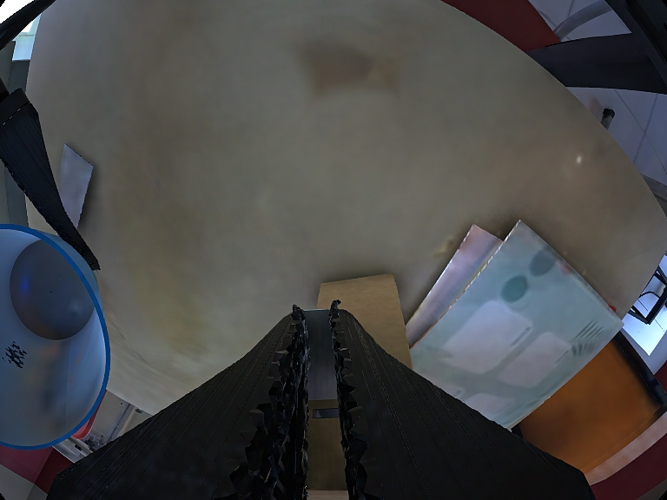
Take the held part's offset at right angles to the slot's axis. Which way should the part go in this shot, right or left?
It should go right.
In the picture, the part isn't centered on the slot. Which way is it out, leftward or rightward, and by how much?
Leftward, 1 mm
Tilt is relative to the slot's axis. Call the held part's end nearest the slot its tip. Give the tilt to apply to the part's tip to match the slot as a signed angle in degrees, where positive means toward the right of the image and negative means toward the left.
+15°
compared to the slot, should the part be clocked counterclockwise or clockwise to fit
clockwise
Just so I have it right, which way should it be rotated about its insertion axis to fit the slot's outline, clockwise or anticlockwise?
Clockwise
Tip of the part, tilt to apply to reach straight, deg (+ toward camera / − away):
-26°
